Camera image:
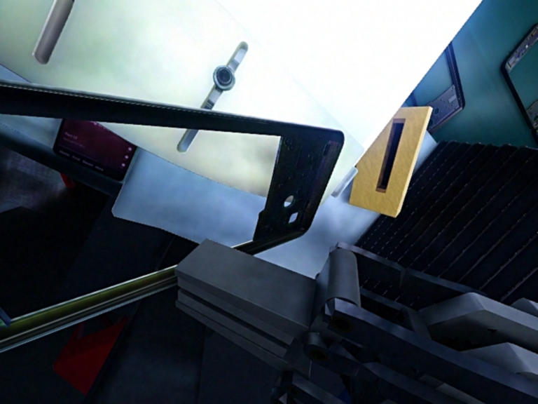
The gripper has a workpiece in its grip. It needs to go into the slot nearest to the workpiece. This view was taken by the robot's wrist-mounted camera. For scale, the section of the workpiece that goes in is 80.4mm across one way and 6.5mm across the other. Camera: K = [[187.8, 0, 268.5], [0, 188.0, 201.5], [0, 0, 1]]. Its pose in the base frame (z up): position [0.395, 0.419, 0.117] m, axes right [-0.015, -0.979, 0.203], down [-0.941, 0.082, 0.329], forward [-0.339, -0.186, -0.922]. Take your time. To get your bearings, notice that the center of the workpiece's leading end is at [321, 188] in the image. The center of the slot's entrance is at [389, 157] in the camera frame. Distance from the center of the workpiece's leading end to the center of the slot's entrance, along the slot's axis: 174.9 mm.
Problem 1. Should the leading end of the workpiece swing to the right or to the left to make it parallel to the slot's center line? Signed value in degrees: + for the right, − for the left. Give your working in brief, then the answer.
Leading end at [321, 188]
50 mm back along its center line: [266, 198]
If it were straight, that would be at [274, 207]
The difference has a component of 9.4 px to the left
At about 1.41 px/mm, that's 9.4 / 1.41 = 6.7 mm
Its rear end leans asin(6.7 / 50) = 8° that way, so its leading end points to the right
=> -8
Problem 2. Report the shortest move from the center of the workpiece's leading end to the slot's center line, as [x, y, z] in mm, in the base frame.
[5.0, -0.3, 0.5]
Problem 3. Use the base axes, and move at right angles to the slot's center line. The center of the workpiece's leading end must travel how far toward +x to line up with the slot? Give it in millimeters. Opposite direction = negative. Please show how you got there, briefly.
Move to the right ≈ 0.5 mm, along [-0.02, -0.56, 0.83]
Move toward the bottom of the picture ≈ -5.0 mm, along [-1.00, 0.01, -0.02]
x: 0.5 × -0.02 + -5.0 × -1.0 = 5.0 mm
=> +5.0
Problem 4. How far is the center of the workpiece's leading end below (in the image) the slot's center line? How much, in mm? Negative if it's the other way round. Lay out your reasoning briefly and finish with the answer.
Leading end at [321, 188], slot at [389, 157]
Gap along the axis ≈ 174.9 mm
Pushed straight in, it lands at [388, 161]
Its miss has a component of 3.9 px toward the bottom of the picture
Scale that way ≈ 0.78 px/mm
Offset = 3.9 / 0.78 = 5.0 mm
=> +5.0
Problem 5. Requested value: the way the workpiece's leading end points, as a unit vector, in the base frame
[-0.07, -0.89, -0.45]
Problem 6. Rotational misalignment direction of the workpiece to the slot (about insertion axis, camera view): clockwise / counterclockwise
clockwise
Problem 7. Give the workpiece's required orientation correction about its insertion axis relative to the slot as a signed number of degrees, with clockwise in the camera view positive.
-13°
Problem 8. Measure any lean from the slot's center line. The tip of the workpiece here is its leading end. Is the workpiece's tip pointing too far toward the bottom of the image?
Yes
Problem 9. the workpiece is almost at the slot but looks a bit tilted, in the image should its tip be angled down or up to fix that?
its tip should be angled up.
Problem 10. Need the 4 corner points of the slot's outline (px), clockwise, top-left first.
[393, 122], [404, 122], [385, 189], [376, 187]
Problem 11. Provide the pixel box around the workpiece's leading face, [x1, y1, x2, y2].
[303, 137, 346, 229]
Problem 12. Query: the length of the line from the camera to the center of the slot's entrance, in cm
30.1 cm
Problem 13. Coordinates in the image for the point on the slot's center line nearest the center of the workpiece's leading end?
[323, 181]
